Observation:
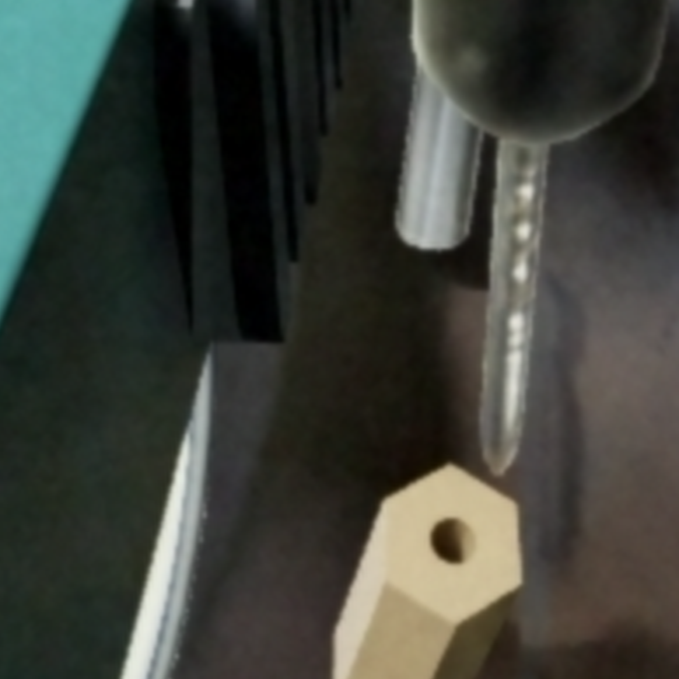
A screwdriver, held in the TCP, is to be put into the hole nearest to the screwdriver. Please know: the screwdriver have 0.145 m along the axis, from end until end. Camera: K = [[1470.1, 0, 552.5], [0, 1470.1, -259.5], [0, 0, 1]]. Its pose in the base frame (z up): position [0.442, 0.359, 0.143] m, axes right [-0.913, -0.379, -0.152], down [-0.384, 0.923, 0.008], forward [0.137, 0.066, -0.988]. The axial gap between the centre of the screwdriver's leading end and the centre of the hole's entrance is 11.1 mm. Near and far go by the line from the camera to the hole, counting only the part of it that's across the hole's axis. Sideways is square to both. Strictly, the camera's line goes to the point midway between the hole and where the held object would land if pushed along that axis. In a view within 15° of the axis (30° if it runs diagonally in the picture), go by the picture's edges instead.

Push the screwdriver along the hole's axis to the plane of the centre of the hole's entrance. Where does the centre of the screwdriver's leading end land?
(473, 522)
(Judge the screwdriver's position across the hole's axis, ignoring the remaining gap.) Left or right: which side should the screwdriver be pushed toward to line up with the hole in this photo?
left
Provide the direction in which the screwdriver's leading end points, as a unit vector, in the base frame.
[-0.17, 0.84, -0.52]
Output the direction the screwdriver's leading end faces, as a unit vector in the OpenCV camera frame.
[-0.08, 0.84, 0.54]
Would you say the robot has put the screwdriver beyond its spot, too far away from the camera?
Yes
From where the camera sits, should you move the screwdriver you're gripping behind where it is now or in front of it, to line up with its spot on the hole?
In front
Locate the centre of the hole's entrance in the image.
(453, 540)
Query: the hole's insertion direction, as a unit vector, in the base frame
[0.00, 0.86, -0.51]
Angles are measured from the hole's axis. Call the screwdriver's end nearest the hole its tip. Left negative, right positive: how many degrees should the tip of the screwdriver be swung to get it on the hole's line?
-10°
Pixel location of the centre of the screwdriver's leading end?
(497, 469)
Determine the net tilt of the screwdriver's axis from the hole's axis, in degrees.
10°
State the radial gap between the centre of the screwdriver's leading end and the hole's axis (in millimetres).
3.1 mm
